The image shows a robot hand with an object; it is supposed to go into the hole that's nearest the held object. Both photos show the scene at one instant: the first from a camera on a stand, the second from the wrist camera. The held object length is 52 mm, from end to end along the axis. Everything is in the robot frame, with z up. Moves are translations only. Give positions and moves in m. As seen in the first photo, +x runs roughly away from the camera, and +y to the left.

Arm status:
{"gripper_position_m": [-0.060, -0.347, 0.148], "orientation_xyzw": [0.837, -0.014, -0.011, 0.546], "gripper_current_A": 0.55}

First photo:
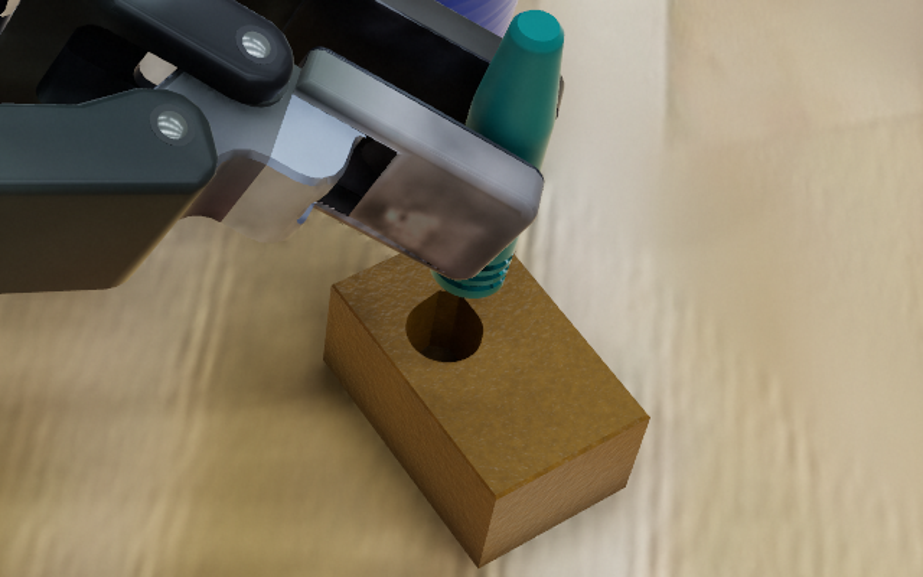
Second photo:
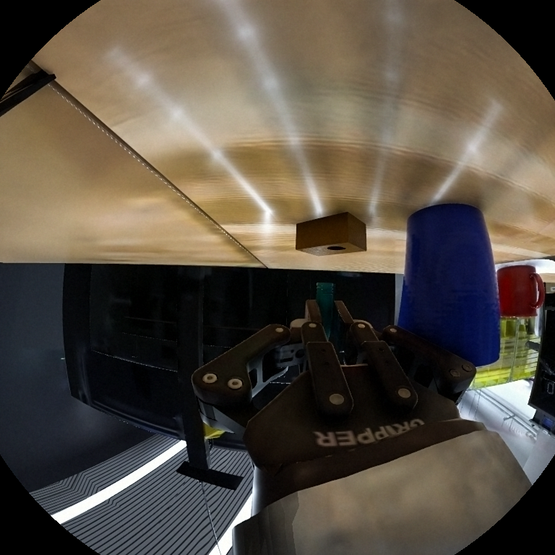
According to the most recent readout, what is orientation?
[0.837, -0.014, -0.011, 0.546]

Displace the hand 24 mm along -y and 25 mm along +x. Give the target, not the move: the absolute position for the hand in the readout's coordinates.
[-0.035, -0.371, 0.148]

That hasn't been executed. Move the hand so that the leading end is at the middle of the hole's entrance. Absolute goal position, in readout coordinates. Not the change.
[-0.053, -0.345, 0.122]
